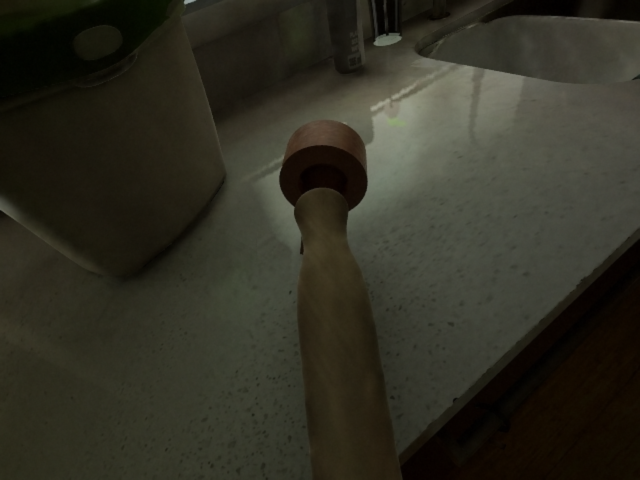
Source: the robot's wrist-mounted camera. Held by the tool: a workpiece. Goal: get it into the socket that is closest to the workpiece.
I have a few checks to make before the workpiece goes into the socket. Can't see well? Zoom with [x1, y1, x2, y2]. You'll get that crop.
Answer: [200, 150, 470, 420]
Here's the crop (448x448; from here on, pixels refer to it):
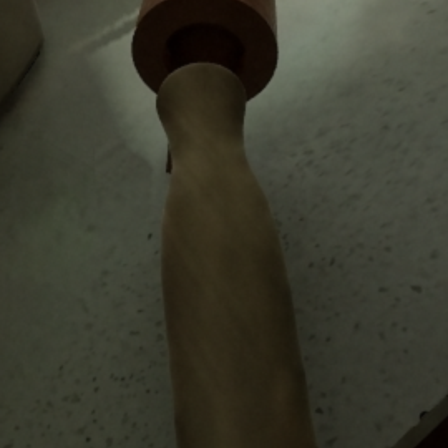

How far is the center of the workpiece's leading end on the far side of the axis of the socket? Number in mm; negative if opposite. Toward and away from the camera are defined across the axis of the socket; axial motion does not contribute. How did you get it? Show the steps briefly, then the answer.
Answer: Leading end at (200, 93), socket at (204, 58)
Gap along the axis ≈ 27.6 mm
Pushed straight in, it lands at (204, 54)
Its miss has a component of 4.1 px closer to the camera
Scale that way ≈ 1.74 px/mm
Offset = 4.1 / 1.74 = 2.4 mm
Answer: -2.4

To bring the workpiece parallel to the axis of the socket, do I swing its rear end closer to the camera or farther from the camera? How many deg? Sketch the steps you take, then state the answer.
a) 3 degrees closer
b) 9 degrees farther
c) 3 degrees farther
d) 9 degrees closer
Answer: Leading end at (200, 93)
50 mm back along its center line: (211, 181)
If it were straight, that would be at (190, 184)
The difference has a component of 4.1 px closer to the camera
At about 1.74 px/mm, that's 4.1 / 1.74 = 2.4 mm
Its rear end leans asin(2.4 / 50) = 3° that way, so its leading end points farther from the camera
Answer: c

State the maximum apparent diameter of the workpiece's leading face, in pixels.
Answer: 81

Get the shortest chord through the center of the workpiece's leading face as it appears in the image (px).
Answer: 63

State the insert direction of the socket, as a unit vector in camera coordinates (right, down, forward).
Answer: [0.07, -0.73, 0.68]

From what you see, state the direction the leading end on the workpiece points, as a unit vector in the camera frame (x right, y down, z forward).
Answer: [-0.08, -0.71, 0.70]

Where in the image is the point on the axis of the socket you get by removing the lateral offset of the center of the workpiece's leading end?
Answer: (199, 97)
